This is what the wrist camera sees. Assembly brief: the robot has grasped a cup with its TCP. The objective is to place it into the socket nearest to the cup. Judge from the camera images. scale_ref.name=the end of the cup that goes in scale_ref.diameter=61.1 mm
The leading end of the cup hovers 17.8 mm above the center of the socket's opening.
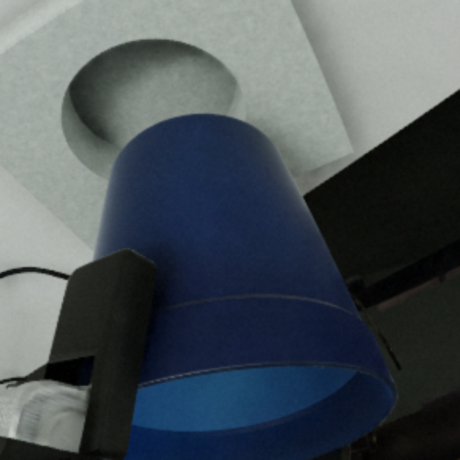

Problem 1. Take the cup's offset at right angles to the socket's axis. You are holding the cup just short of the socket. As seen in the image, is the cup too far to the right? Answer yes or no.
Yes
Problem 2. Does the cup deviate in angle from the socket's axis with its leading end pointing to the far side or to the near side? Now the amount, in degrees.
0 degrees
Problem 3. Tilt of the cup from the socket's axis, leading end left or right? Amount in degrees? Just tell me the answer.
0 degrees
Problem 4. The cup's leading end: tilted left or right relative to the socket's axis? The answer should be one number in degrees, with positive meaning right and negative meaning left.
0
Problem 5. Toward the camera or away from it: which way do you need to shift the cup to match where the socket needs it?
Toward
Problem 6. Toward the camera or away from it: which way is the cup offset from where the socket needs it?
Away
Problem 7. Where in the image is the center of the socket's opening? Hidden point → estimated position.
[153, 121]
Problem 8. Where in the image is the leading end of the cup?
[197, 182]
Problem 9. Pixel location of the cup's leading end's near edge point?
[193, 110]
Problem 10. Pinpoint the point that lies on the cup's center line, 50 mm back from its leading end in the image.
[214, 312]
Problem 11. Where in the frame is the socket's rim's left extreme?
[62, 130]
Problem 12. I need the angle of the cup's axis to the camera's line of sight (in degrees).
43 degrees
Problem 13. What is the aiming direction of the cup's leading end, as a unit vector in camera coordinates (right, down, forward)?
[-0.10, -0.73, 0.68]
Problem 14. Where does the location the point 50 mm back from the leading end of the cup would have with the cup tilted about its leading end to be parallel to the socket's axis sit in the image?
[213, 313]
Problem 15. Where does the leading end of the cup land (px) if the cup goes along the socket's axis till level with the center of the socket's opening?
[192, 148]
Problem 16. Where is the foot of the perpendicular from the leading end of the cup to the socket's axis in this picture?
[154, 155]
